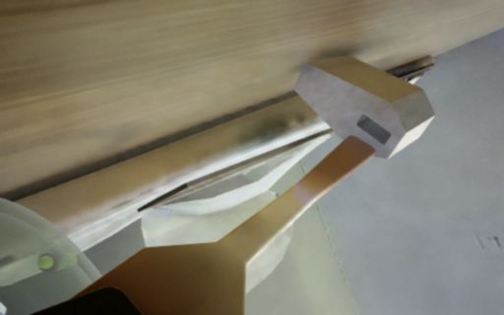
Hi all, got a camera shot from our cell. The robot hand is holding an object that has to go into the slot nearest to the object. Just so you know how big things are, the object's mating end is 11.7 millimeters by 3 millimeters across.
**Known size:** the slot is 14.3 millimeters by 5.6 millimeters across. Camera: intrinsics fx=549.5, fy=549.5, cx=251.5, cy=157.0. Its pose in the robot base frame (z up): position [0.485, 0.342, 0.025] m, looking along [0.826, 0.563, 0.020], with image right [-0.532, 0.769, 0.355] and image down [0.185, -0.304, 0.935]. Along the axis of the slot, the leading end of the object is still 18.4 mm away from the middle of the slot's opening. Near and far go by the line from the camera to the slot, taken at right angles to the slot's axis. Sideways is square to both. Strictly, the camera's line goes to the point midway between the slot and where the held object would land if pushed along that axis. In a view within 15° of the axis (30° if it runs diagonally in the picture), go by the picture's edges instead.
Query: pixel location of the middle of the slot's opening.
[373, 129]

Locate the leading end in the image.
[362, 144]

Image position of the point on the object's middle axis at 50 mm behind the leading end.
[317, 182]

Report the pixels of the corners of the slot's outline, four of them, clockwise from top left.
[362, 113], [392, 134], [384, 145], [355, 124]

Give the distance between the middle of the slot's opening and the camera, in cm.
22.5 cm

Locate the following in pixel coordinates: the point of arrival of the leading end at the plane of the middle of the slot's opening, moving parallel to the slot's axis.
[379, 135]

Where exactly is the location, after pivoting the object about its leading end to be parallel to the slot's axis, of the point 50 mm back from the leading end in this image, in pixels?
[303, 177]

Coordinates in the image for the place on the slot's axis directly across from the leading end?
[356, 137]

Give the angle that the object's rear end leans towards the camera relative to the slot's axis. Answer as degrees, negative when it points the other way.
3

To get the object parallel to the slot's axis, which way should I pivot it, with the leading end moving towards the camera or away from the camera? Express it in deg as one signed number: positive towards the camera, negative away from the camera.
3

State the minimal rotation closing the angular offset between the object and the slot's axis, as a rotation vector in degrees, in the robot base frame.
[3, -1, 4]

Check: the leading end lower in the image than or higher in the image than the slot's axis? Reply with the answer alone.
lower

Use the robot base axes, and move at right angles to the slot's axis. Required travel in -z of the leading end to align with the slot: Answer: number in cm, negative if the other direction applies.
0.30

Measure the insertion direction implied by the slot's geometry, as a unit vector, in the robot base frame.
[0.37, 0.93, 0.00]

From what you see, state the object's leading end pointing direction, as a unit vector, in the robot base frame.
[0.43, 0.90, -0.06]

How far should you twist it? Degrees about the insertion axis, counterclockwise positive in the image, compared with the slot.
-4

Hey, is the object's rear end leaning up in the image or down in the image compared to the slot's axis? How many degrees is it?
down, 4°

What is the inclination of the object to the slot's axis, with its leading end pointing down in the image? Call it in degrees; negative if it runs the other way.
-4

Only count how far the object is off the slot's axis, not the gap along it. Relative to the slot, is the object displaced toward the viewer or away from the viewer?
Toward the viewer

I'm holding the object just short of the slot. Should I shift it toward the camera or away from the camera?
I should shift it away from the camera.
